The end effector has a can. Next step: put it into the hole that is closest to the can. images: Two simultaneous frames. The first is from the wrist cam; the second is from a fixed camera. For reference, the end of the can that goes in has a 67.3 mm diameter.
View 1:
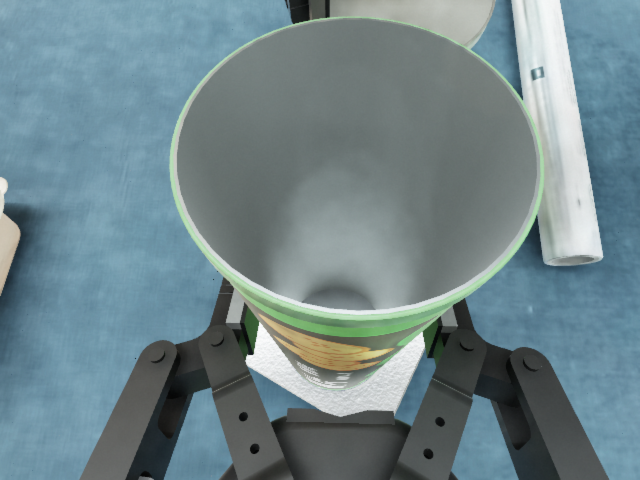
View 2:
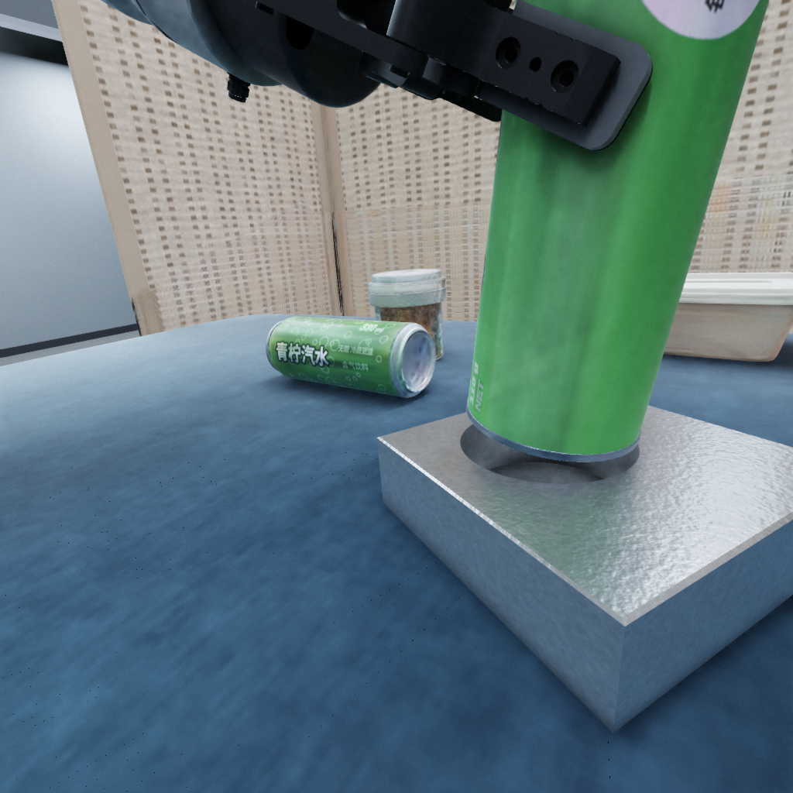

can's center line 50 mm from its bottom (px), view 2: (573, 294)
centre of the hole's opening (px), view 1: (340, 338)
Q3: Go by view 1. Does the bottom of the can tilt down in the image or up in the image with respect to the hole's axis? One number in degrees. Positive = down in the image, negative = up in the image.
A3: 9
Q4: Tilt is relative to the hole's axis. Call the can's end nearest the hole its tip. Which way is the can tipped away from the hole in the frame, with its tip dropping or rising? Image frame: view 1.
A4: dropping
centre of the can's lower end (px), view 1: (335, 337)
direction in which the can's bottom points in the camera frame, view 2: [-0.04, 0.91, 0.42]
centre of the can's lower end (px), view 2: (548, 417)
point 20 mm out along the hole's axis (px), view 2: (546, 394)
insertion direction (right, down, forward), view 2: [0.08, 0.94, 0.33]
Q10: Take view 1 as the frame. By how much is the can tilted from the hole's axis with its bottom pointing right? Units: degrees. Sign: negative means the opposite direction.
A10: -1
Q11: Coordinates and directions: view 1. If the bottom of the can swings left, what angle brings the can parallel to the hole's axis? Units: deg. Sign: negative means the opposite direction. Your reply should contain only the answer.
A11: -1
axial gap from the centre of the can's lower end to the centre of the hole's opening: 9.2 mm
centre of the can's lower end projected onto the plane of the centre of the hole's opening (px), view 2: (548, 437)
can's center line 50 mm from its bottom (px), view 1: (336, 320)
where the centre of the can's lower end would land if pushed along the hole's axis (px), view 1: (335, 337)
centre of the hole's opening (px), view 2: (545, 440)
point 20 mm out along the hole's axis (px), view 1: (340, 337)
